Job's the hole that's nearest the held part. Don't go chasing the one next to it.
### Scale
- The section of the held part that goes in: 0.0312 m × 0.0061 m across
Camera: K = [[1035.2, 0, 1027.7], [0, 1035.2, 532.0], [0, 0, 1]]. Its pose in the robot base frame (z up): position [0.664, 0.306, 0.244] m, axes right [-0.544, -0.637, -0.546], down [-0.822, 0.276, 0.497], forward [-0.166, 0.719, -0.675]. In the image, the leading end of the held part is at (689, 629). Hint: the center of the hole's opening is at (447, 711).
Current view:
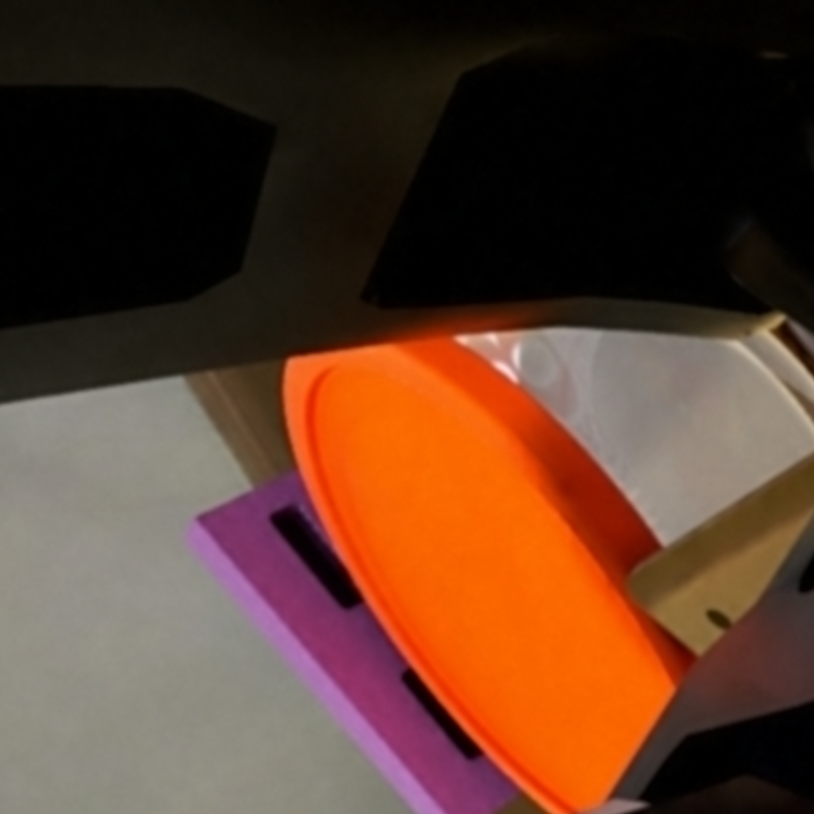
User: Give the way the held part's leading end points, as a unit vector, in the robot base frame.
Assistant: [0.00, 1.00, -0.01]
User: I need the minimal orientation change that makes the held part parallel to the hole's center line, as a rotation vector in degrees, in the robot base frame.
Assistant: [1, 0, -4]
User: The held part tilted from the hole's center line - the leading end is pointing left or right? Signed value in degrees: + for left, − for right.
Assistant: -3
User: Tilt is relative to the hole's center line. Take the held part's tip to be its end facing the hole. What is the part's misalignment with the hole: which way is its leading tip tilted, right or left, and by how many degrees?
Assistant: Right, 3 degrees
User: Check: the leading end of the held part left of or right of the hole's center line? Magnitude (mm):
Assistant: Right, 0.2 mm
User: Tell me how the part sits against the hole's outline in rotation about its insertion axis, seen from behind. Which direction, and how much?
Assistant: Counterclockwise, 12 degrees
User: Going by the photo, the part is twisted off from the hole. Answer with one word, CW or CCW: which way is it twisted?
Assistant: CCW
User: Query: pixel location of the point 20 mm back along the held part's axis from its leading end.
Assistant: (732, 607)
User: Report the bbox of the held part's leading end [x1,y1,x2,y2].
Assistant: [620, 568, 753, 688]
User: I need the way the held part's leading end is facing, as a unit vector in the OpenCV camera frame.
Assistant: [-0.63, 0.27, 0.73]
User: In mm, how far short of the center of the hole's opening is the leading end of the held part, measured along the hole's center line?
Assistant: Hard to tell when looking along the axis: about 154 to 192 mm. A side view would settle it.
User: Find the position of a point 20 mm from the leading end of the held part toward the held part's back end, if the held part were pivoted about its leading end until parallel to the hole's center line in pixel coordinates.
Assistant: (738, 612)
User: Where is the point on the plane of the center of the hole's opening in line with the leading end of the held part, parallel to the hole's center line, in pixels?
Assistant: (448, 712)
